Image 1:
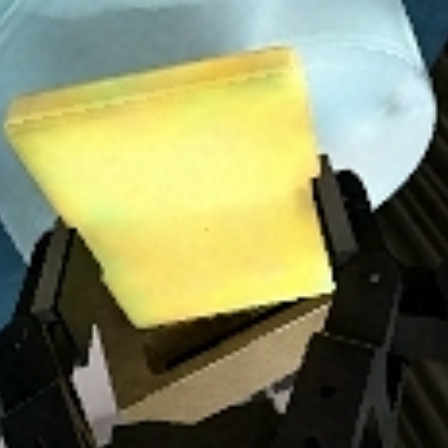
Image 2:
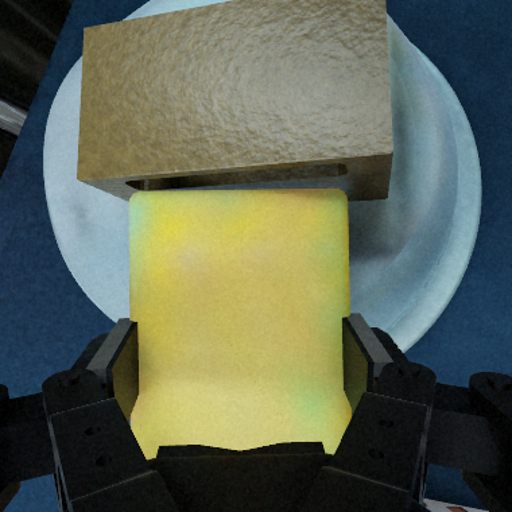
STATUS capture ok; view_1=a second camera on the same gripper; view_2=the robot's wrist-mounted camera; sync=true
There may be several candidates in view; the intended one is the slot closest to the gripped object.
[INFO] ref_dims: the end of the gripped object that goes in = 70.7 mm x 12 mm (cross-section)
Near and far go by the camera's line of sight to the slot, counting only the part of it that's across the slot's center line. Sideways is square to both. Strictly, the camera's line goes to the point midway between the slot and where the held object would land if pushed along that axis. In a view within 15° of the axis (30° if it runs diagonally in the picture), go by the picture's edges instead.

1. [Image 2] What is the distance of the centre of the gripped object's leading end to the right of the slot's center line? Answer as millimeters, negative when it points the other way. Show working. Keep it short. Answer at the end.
Leading end at (238, 190), slot at (232, 178)
Gap along the axis ≈ 3.0 mm
Pushed straight in, it lands at (238, 181)
Its miss has a component of 6.7 px to the right
Scale that way ≈ 3.08 px/mm
Offset = 6.7 / 3.08 = 2.2 mm
=> +2.2
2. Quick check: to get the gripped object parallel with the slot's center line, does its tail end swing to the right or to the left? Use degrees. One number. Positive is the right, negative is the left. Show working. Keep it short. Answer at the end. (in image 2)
Leading end at (238, 190)
50 mm back along its center line: (240, 342)
If it were straight, that would be at (239, 345)
The difference has a component of 1.3 px to the right
At about 3.12 px/mm, that's 1.3 / 3.12 = 0.4 mm
Its tail end leans asin(0.4 / 50) = 0° that way
=> 0
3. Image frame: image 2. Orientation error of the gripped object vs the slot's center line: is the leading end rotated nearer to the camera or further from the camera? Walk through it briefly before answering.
If it were straight, the gripped object would be seen about 75° from end-on
It's seen about 83° from end-on
Its tail end leans 83 - 75 = 8° further from the camera, so its leading end points nearer to the camera
=> nearer
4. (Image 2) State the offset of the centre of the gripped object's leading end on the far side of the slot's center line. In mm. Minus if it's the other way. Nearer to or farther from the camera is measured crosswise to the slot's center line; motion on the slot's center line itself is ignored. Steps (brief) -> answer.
Image 2: leading end at (238, 190), slot at (232, 178)
Image 1: leading end at (234, 295), slot at (243, 308)
Let g be the gap along the axis, d the offset away from image 2's camera, and s the offset to the right in image 2
s ≈ 2.2 mm
In image 2 it looks 3.8 mm out along the axis: 0.96 g + 0.28 d = 3.8
In image 1 it looks 4.7 mm out along the axis: 0.33 g + 0.89 d + 0.31 s = 4.7
Solving: g = 3.0 mm, d = 3.4 mm
=> +3.4
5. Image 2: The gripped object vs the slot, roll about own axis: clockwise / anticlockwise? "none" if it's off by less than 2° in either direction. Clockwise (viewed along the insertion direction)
clockwise
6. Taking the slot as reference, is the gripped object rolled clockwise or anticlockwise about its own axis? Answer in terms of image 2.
clockwise
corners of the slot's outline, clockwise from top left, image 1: (139, 338), (327, 242), (347, 278), (151, 379)
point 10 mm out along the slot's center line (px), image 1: (238, 298)
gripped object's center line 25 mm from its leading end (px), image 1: (219, 258)
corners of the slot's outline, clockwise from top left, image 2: (120, 181), (345, 162), (348, 175), (140, 191)
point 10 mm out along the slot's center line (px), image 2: (232, 208)
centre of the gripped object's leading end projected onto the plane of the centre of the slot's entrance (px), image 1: (235, 298)
